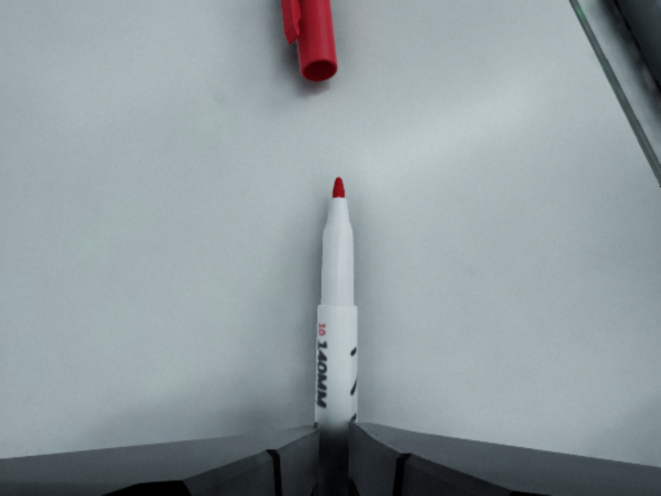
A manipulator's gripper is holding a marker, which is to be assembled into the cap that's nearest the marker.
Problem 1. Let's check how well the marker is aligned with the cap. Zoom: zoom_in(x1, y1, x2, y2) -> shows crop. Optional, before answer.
zoom_in(120, 0, 490, 370)
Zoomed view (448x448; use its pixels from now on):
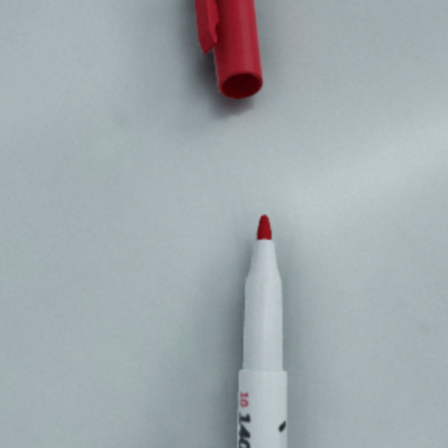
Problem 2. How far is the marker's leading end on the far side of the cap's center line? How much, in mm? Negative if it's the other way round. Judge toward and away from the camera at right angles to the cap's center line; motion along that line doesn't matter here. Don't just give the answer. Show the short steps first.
Leading end at (264, 215), cap at (241, 86)
Gap along the axis ≈ 31.9 mm
Pushed straight in, it lands at (247, 78)
Its miss has a component of 7.2 px closer to the camera
Scale that way ≈ 2.63 px/mm
Offset = 7.2 / 2.63 = 2.7 mm
Answer: -2.7
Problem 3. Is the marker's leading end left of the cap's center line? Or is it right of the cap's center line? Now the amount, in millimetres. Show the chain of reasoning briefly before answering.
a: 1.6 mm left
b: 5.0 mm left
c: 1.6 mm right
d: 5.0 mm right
Leading end at (264, 215), cap at (241, 86)
Gap along the axis ≈ 31.9 mm
Pushed straight in, it lands at (247, 78)
Its miss has a component of 7.0 px right
Scale that way ≈ 4.25 px/mm
Offset = 7.0 / 4.25 = 1.6 mm
Answer: c
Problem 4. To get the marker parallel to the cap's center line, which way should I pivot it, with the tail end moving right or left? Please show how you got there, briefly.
Leading end at (264, 215)
50 mm back along its center line: (262, 444)
If it were straight, that would be at (291, 430)
The difference has a component of 29.5 px left
At about 4.58 px/mm, that's 29.5 / 4.58 = 6.4 mm
Its tail end leans asin(6.4 / 50) = 7° that way, so its leading end points right
Answer: right
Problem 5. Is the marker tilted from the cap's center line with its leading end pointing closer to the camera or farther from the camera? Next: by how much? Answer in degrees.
10° farther
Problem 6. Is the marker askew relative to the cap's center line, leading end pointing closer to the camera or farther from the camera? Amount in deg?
10° farther
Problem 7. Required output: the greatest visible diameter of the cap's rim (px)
39
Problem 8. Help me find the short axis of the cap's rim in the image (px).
24
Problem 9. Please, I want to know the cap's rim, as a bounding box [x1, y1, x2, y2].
[221, 73, 260, 98]
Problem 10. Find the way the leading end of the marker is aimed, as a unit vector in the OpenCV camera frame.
[0.01, -0.98, 0.18]
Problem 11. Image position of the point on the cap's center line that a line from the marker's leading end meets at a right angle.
(257, 218)
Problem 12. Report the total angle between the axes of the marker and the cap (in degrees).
13
